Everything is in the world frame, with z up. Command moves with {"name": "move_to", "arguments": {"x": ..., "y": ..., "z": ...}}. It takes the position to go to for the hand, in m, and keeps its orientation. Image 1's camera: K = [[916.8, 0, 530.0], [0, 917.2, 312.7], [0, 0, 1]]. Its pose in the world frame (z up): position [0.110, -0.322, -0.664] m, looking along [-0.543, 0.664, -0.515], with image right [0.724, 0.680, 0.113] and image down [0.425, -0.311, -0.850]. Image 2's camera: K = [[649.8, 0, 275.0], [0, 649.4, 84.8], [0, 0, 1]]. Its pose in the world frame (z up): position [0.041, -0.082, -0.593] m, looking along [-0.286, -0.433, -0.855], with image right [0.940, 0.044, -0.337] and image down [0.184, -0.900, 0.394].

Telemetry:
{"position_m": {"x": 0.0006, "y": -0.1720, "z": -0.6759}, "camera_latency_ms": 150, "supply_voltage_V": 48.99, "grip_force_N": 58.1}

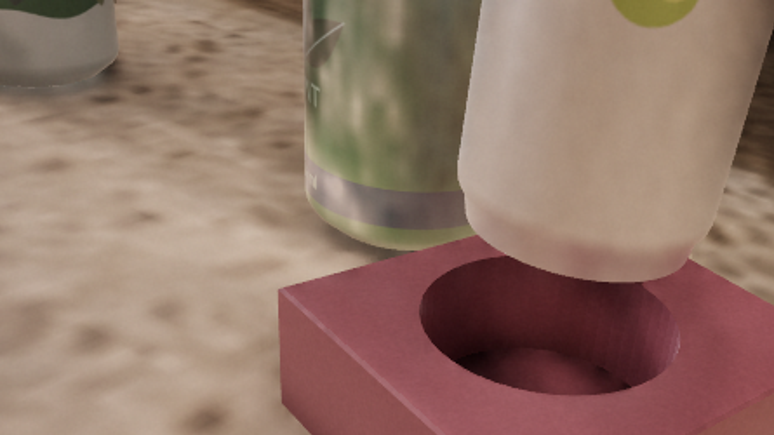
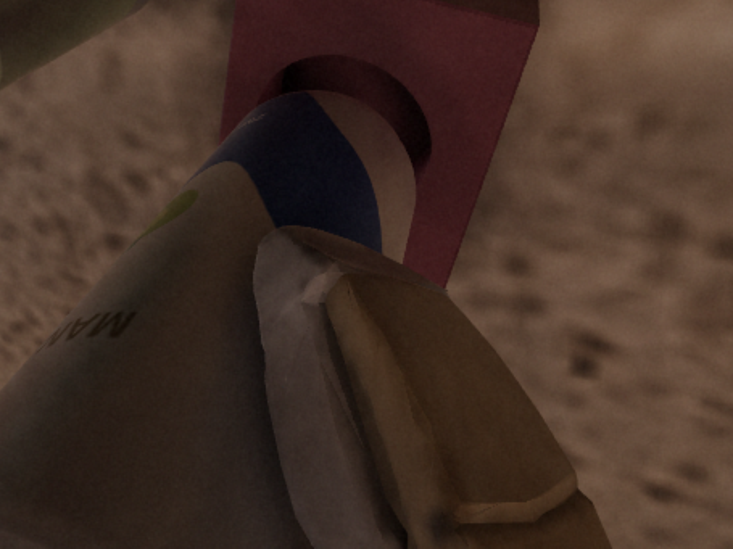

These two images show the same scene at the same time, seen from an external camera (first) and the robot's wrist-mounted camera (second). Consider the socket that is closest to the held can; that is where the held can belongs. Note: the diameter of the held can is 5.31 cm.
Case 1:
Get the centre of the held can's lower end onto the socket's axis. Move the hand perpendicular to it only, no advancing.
{"name": "move_to", "arguments": {"x": -0.0008, "y": -0.1748, "z": -0.6759}}
